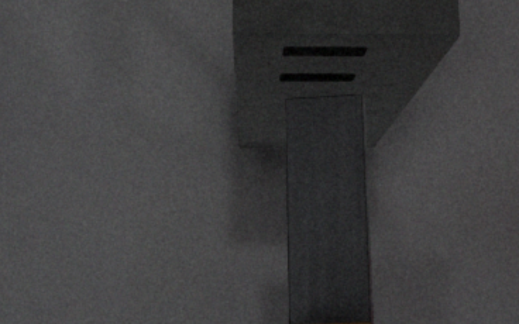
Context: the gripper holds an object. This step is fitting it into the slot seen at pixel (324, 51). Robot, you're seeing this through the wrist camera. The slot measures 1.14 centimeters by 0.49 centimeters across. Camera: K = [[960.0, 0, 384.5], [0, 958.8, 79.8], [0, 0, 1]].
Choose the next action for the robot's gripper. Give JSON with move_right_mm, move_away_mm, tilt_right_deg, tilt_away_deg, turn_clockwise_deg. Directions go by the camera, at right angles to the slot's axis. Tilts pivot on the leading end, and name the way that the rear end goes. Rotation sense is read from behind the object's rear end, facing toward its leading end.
{"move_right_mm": 0.1, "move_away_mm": 6.1, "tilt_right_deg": -1, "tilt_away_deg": 0, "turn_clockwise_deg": 12}
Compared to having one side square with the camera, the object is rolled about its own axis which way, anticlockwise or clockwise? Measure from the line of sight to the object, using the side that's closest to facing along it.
Anticlockwise
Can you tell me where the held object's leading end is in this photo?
[325, 98]
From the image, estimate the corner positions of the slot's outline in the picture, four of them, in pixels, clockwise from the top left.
[283, 46], [368, 47], [364, 56], [282, 55]
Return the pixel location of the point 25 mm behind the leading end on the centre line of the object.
[330, 297]
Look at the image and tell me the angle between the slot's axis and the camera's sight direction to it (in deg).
75.0 deg
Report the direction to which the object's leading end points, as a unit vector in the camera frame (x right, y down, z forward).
[-0.04, -0.97, 0.23]
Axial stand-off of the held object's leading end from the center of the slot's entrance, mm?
7.9 mm
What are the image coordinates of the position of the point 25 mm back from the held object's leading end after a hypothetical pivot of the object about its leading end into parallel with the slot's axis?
[328, 297]
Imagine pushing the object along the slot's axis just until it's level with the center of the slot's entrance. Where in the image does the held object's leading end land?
[324, 39]
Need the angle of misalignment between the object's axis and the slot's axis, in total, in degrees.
0.8 deg
